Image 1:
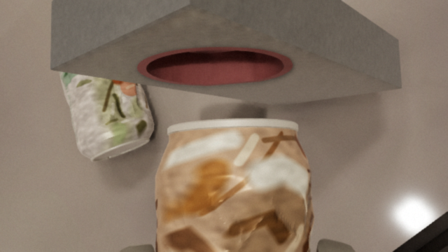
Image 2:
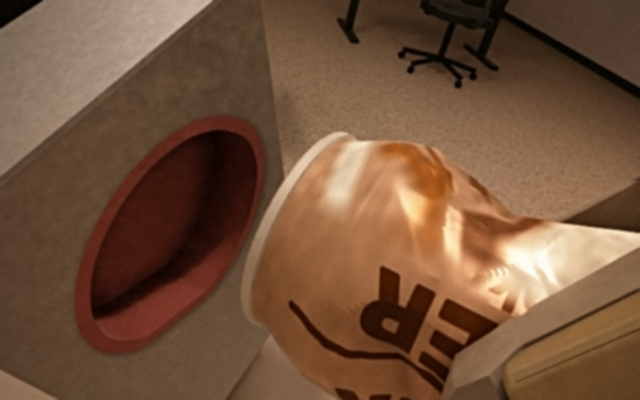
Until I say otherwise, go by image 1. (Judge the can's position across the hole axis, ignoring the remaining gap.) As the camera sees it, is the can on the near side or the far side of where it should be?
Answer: the near side

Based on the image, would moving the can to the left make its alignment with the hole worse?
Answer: No

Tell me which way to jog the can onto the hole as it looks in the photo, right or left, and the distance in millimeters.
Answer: Left, 6.9 millimeters

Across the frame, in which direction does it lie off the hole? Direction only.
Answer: right
